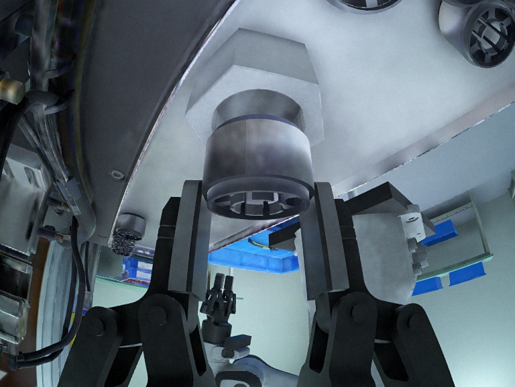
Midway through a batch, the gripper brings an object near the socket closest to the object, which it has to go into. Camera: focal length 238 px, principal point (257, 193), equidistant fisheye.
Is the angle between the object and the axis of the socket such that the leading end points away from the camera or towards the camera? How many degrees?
towards, 9°
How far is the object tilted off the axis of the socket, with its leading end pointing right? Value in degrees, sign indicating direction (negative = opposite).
0
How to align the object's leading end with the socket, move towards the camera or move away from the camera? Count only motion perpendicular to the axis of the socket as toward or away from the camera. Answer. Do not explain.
away
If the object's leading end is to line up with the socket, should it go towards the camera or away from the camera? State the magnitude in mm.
away, 4.1 mm
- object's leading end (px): (257, 142)
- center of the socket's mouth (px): (258, 127)
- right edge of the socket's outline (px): (305, 127)
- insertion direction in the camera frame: [0.00, -0.88, 0.48]
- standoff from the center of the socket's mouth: 11.7 mm
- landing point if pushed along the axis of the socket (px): (257, 119)
